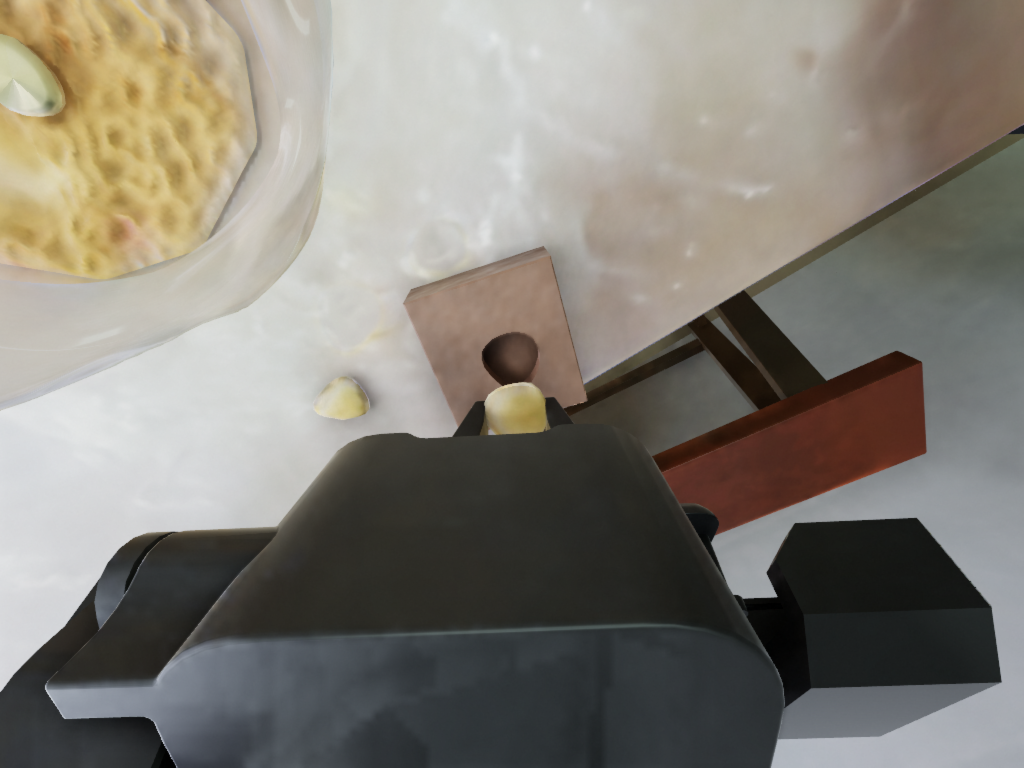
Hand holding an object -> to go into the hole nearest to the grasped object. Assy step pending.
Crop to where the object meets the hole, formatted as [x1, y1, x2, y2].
[430, 330, 580, 480]
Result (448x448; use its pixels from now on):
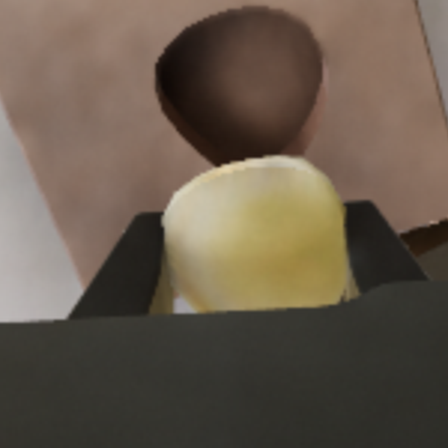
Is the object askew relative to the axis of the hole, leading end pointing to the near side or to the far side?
Near side
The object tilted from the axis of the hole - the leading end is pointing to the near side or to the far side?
Near side
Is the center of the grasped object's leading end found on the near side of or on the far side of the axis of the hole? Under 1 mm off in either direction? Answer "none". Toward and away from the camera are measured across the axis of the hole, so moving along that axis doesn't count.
Far side
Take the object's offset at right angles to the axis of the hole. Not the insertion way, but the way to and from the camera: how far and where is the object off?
5 mm too far from the camera
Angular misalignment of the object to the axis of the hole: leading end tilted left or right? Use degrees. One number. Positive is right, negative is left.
4
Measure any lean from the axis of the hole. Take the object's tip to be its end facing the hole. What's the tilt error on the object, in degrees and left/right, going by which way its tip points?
4° right
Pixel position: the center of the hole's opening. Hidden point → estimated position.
(247, 96)
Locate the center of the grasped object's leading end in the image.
(263, 233)
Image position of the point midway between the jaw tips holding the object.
(243, 234)
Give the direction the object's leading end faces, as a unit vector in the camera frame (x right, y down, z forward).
[-0.01, -0.52, 0.85]
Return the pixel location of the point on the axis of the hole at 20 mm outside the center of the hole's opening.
(256, 155)
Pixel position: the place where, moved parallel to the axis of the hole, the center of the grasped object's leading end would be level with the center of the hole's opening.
(248, 126)
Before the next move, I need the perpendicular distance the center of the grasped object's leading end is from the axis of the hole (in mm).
5
